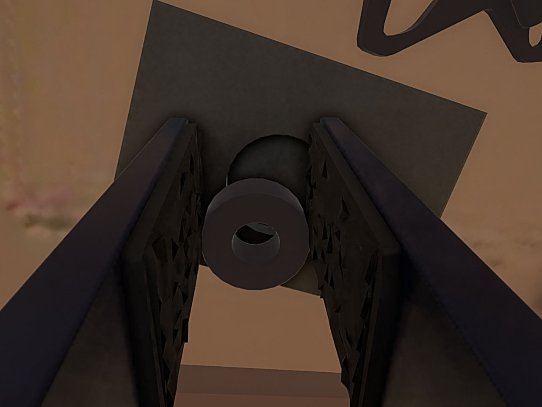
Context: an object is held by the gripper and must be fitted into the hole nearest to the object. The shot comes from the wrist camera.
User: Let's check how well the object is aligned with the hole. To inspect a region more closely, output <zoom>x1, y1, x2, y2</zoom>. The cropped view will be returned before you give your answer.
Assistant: <zoom>130, 60, 440, 370</zoom>
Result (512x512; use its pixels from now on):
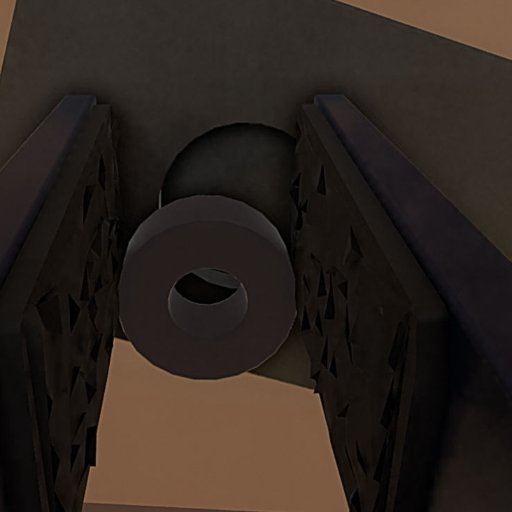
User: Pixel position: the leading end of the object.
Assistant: (206, 271)
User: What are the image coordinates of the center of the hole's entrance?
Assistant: (244, 208)
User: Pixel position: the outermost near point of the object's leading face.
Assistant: (195, 193)
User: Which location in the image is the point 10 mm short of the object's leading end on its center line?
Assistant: (208, 306)
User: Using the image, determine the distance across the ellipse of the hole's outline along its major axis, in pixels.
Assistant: 172 px
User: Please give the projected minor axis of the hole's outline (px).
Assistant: 165 px
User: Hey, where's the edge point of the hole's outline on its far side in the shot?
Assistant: (254, 288)
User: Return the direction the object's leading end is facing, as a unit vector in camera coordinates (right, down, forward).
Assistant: [-0.05, -0.39, 0.92]
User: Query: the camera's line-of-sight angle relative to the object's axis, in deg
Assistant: 26°
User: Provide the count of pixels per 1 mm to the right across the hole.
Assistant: 7.1
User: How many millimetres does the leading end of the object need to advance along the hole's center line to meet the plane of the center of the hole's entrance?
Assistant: 3.7 mm
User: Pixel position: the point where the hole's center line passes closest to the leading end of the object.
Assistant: (246, 215)
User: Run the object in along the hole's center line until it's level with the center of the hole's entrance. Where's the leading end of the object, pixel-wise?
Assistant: (206, 262)
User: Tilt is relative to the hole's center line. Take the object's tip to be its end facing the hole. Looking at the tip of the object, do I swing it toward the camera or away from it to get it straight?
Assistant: Away
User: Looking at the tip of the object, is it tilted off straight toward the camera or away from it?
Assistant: Toward
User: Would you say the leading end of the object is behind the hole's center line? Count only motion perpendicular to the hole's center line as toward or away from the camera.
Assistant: yes
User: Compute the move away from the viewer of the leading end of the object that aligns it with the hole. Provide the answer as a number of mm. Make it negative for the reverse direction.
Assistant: -7.2
